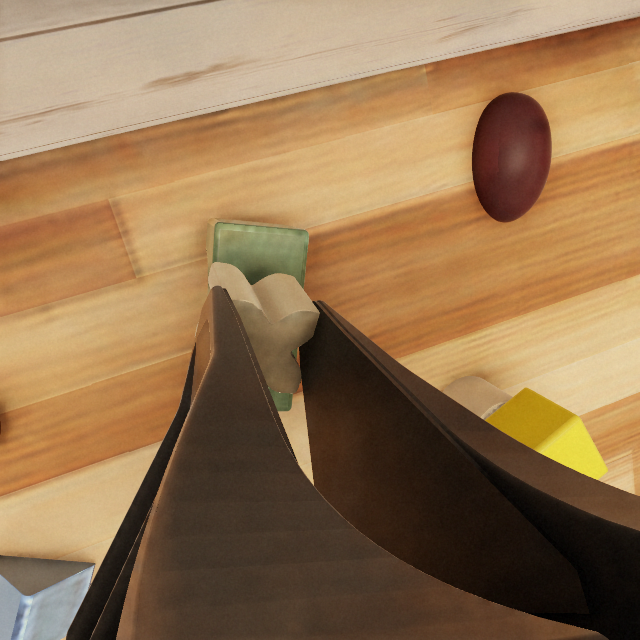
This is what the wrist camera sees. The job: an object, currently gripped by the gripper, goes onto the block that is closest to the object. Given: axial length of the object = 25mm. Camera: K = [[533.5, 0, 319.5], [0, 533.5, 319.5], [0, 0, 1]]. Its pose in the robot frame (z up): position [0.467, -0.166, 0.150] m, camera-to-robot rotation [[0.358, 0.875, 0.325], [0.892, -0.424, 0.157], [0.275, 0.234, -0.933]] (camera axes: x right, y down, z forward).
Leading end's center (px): [245, 307]
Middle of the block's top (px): [256, 323]
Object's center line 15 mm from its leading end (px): [255, 331]
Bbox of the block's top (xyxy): [202, 222, 310, 413]
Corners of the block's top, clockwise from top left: [215, 222], [310, 231], [292, 412], [202, 413]
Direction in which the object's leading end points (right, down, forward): [-0.31, -0.43, 0.85]
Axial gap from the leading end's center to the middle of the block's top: 15.9 mm
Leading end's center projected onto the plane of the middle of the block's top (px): [237, 296]
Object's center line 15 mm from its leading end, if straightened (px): [253, 319]
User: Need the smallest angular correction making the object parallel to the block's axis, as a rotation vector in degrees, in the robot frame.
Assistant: [-2, -12, 0]
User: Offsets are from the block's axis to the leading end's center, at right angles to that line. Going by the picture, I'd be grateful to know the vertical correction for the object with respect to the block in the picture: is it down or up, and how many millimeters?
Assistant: Down, 9.1 mm
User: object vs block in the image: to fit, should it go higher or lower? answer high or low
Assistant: low
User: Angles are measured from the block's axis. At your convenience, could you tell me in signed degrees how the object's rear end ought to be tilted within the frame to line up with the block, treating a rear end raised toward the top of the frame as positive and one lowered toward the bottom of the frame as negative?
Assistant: +12°
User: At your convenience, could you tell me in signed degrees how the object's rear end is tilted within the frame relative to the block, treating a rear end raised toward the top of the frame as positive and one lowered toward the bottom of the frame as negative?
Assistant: -12°
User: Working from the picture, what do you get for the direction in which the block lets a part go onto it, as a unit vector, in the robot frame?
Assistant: [0.00, 0.00, -1.00]
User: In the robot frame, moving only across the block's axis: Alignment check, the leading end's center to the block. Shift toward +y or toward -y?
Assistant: +y
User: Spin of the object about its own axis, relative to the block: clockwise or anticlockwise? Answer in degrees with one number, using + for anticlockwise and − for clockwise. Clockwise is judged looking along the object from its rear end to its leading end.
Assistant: -7
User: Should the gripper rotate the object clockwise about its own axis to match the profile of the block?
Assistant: No
